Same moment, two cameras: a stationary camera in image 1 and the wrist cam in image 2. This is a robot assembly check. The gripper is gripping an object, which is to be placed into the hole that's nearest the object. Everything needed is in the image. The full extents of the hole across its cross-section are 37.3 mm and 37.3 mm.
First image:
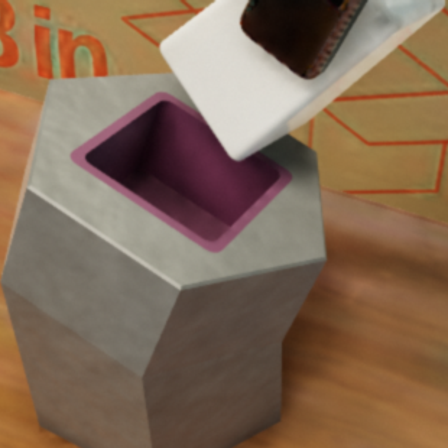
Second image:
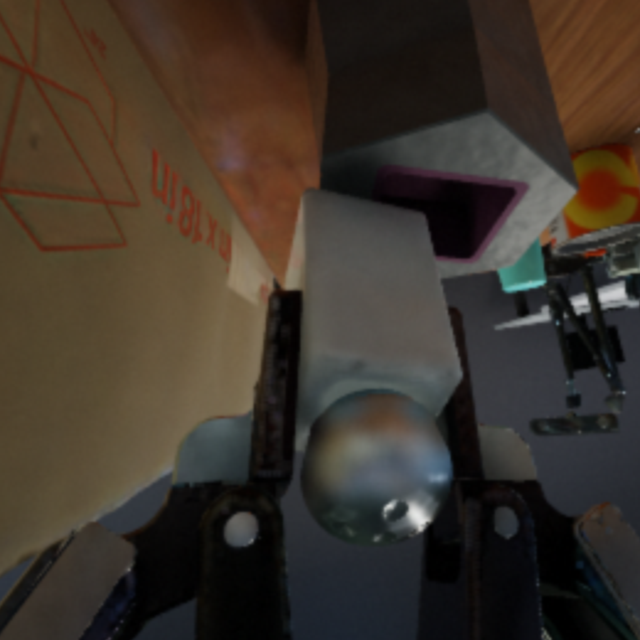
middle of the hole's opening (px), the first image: (187, 166)
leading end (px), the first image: (234, 86)
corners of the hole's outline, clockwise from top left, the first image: (80, 157), (164, 97), (283, 174), (212, 244)
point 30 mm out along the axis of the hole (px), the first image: (225, 70)
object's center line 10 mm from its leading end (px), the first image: (258, 67)
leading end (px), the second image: (352, 250)
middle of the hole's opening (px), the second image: (435, 222)
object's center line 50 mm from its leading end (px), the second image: (367, 385)
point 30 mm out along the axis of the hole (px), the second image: (442, 310)
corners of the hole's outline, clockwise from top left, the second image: (387, 171), (519, 188), (471, 259), (366, 249)
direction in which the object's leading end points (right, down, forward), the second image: [-0.12, -0.63, 0.77]
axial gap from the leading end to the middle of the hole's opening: 10.5 mm
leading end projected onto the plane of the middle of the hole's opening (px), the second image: (353, 222)
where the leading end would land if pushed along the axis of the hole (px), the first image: (221, 117)
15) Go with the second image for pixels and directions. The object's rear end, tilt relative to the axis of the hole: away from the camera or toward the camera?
toward
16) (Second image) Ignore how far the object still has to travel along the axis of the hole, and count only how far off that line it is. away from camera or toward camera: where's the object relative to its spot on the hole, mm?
toward camera, 1.2 mm
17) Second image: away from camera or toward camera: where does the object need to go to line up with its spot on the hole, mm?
away from camera, 1.2 mm
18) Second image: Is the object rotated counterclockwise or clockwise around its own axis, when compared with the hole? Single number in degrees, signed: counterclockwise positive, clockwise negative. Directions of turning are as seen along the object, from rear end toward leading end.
-8
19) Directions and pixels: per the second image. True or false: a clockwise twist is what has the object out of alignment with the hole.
True
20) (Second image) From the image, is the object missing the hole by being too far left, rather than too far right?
Yes
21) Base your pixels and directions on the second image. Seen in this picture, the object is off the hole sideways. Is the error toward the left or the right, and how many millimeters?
Toward the left, 25.3 mm
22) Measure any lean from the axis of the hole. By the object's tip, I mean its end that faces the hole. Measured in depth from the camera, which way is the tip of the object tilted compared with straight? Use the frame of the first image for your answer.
Away from the camera
